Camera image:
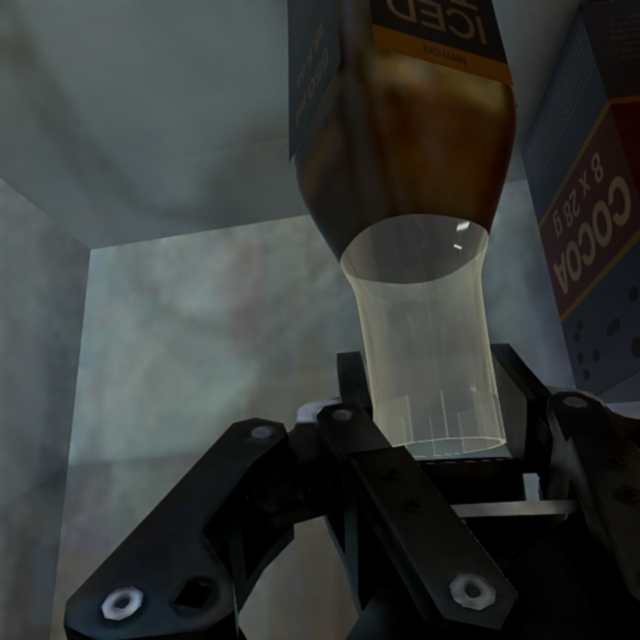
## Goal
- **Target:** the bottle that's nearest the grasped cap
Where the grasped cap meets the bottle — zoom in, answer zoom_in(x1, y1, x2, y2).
zoom_in(330, 380, 550, 600)
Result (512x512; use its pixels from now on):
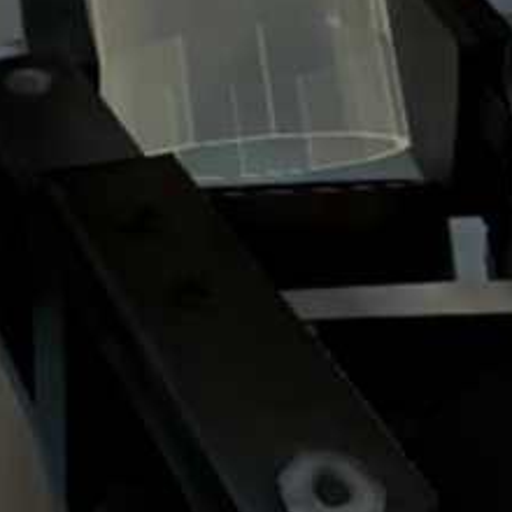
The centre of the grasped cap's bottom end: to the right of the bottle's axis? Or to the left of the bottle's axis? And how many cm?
left, 0.04 cm
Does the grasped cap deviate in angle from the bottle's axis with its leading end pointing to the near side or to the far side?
near side
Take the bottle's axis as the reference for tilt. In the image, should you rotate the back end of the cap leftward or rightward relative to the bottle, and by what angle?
Rightward, 2.2°
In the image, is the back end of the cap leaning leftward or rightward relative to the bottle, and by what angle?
Leftward, 2.2°
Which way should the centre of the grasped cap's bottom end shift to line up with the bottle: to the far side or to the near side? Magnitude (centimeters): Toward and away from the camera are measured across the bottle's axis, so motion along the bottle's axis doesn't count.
Unclear from this view: somewhere between 0.00 cm and 1.00 cm to the far side. A closer look or another angle would help.
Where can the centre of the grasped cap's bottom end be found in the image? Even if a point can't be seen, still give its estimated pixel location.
(257, 186)
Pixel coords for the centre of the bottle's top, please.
(257, 159)
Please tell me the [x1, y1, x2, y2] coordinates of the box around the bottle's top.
[108, 134, 411, 179]
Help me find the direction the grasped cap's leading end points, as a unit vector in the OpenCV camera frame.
[-0.05, -0.97, 0.23]
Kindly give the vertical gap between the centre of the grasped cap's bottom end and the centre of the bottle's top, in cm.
0.34 cm
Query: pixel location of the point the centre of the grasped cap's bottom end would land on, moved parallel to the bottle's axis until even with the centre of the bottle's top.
(253, 156)
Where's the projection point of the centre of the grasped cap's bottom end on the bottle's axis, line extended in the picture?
(261, 188)
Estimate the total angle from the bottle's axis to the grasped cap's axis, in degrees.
7.9°
